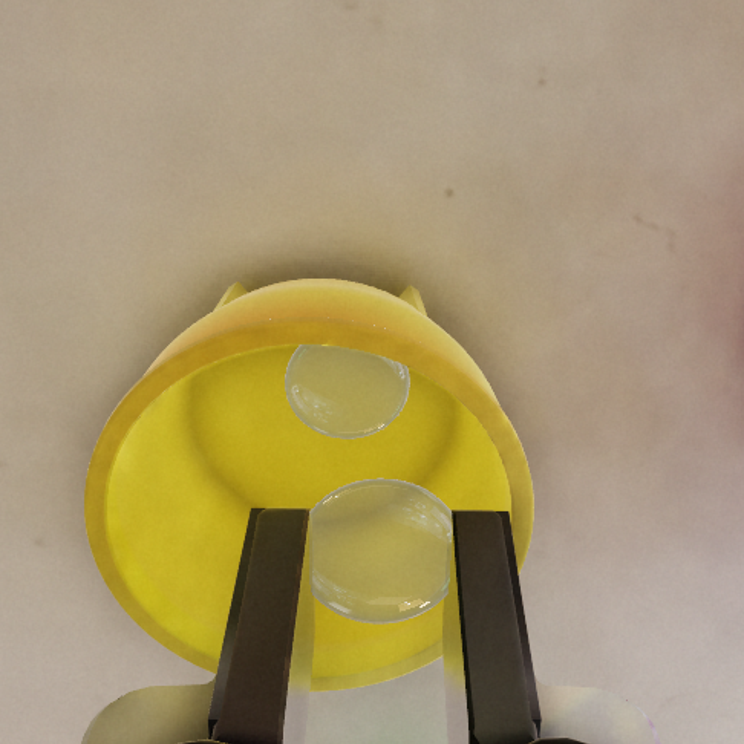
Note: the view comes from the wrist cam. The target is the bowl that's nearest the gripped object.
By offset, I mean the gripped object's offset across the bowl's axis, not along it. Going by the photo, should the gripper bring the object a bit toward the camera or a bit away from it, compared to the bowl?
A bit away from the camera, 3 mm.
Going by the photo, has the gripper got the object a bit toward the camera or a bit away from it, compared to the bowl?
A bit toward the camera, 3 mm.
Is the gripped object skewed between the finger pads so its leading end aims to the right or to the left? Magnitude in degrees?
0°
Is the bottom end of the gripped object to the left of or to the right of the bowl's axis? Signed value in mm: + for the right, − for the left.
9
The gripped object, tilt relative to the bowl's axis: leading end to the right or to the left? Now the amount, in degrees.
right, 1°
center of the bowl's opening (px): [310, 524]
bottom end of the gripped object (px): [380, 537]
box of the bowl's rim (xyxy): [106, 345, 511, 677]
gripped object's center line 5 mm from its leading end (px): [380, 562]
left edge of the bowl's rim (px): [105, 517]
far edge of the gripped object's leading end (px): [376, 599]
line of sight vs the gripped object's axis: 38°
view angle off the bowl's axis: 37°
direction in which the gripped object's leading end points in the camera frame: [-0.02, -0.40, 0.91]
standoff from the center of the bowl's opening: 6 mm
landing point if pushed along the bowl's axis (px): [380, 508]
